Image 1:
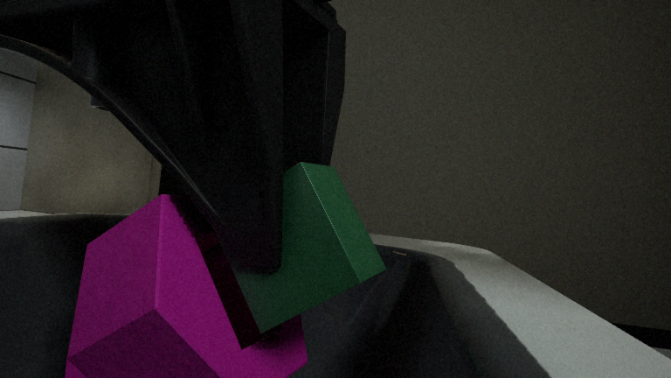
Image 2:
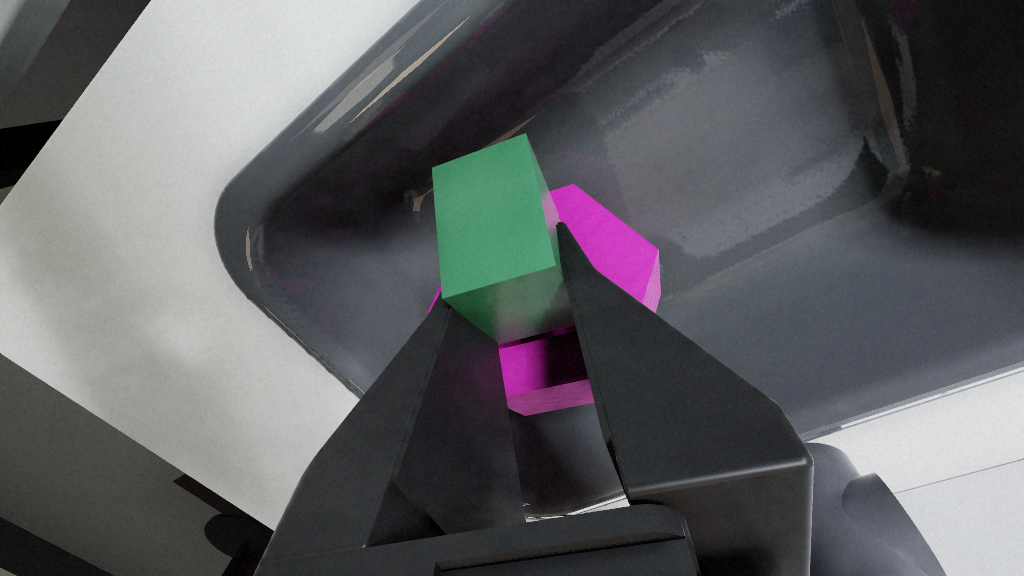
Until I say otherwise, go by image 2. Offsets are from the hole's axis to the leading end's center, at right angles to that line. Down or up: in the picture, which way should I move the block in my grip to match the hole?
up
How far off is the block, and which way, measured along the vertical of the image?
1.6 mm toward the bottom
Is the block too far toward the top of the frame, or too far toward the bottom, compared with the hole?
Too far toward the bottom
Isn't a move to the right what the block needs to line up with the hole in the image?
No
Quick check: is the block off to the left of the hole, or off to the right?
It's off to the right.
